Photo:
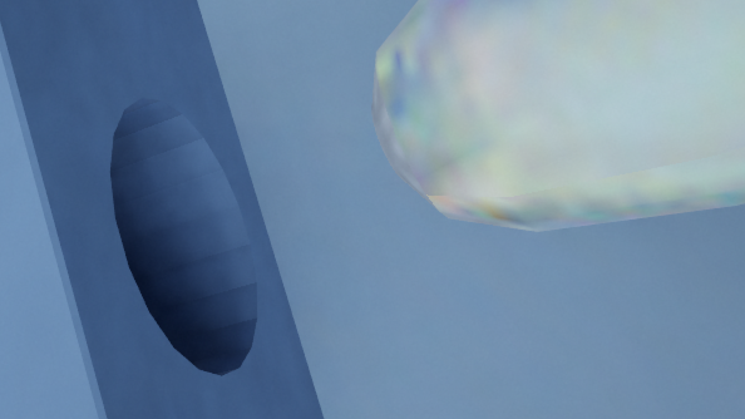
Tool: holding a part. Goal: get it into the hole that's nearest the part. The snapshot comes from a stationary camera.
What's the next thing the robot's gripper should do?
Tilt the part's rear end 3.3° toward the bottom of the picture, pivoting on its leading end. Shift the part 3 mm toward the bottom of the picture and 12 mm toward the viewer. Then slide it straight in.
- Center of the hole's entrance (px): (190, 232)
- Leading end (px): (390, 141)
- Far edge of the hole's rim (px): (241, 214)
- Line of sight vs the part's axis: 76.4°
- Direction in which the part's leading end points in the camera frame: [-0.82, 0.37, 0.44]
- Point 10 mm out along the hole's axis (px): (255, 211)
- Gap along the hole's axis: 27 mm
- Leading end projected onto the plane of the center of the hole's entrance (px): (216, 199)
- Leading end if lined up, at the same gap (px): (376, 172)
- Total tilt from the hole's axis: 3.3°
